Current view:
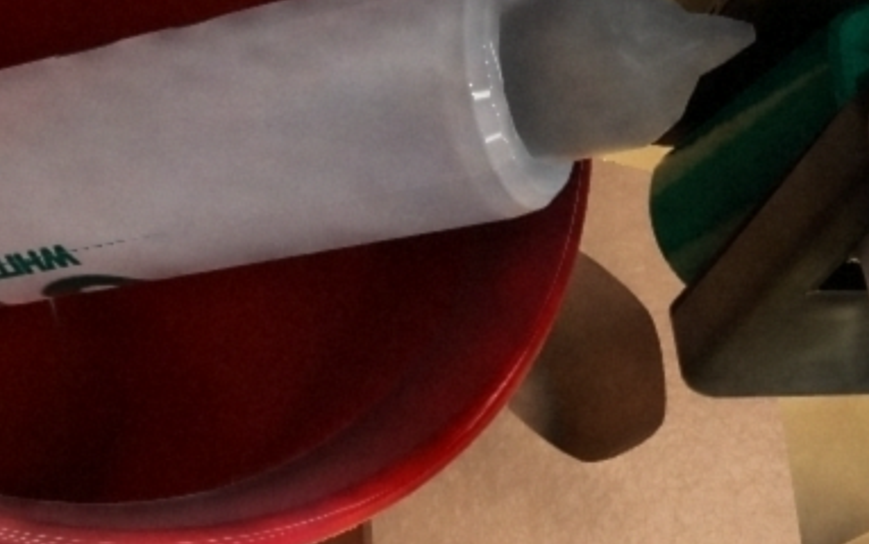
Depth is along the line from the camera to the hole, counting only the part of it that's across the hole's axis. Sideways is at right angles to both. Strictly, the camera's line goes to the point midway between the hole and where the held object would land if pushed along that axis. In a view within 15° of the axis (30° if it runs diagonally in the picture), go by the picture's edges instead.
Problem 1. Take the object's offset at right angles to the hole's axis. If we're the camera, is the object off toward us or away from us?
toward us
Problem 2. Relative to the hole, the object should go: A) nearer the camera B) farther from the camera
B
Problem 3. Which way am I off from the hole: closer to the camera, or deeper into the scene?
Closer to the camera.
